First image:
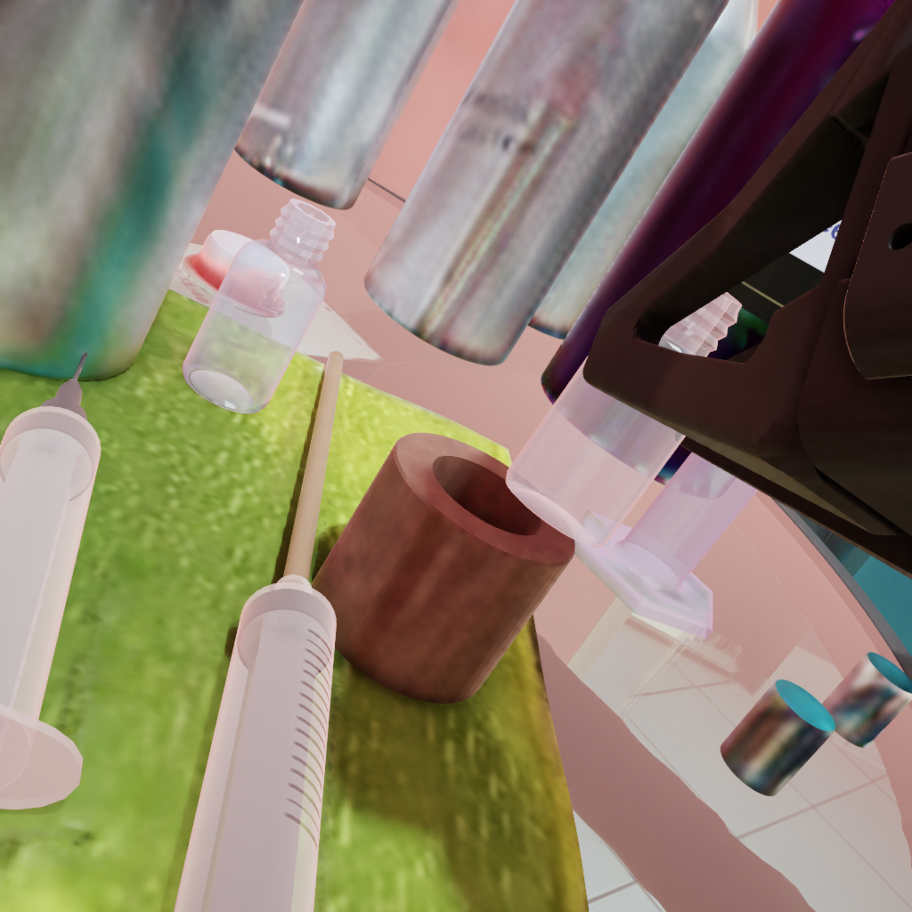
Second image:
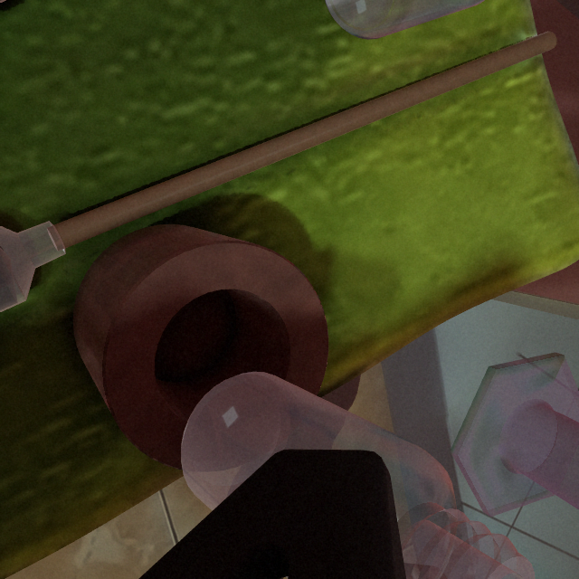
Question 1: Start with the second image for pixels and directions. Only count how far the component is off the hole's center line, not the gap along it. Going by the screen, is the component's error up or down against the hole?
The error is down on the screen.
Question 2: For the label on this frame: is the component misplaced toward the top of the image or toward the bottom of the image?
Bottom
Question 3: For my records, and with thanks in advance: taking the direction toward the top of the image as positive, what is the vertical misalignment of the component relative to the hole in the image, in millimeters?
-12.2 mm
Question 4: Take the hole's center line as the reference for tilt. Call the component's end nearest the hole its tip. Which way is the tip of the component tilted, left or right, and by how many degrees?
Left, 11 degrees
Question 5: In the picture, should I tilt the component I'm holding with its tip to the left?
No
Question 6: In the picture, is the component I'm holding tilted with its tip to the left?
Yes
